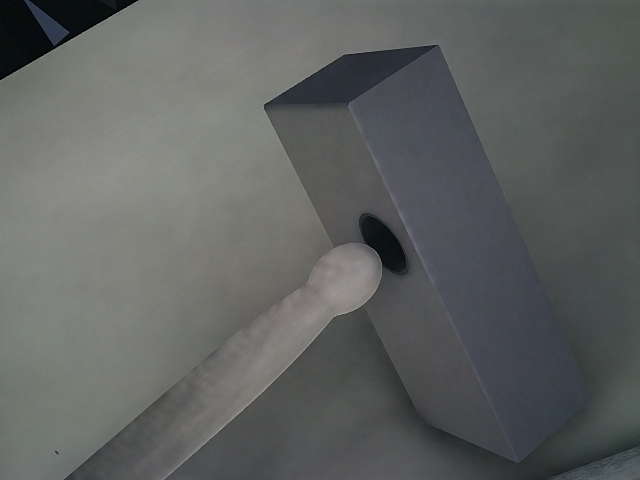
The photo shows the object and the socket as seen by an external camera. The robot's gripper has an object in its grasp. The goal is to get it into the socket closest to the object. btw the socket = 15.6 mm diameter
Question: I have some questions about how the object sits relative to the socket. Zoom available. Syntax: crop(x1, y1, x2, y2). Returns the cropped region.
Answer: crop(180, 150, 460, 430)
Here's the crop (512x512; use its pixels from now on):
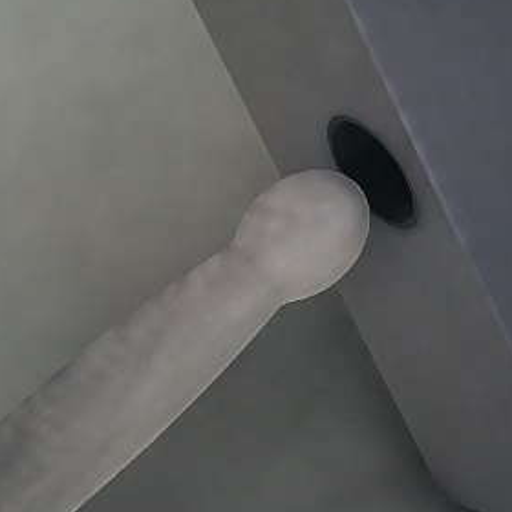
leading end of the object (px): (357, 186)
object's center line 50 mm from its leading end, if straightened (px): (46, 412)
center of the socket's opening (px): (372, 172)
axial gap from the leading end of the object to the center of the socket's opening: 3 mm
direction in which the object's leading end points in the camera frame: [0.74, -0.64, 0.21]
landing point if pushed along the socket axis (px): (372, 175)
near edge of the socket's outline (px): (392, 157)
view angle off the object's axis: 76°

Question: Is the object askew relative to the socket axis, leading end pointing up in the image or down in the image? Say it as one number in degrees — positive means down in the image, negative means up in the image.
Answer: -5

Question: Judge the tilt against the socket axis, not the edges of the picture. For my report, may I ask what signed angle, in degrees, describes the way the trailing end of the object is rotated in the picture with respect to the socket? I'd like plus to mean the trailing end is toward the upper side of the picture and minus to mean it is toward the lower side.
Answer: -5°

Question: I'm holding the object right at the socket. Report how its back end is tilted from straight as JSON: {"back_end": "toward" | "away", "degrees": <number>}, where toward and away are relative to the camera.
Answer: {"back_end": "away", "degrees": 9}

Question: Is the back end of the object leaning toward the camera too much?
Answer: No
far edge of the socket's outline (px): (352, 186)
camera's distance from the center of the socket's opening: 24.8 cm
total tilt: 11°
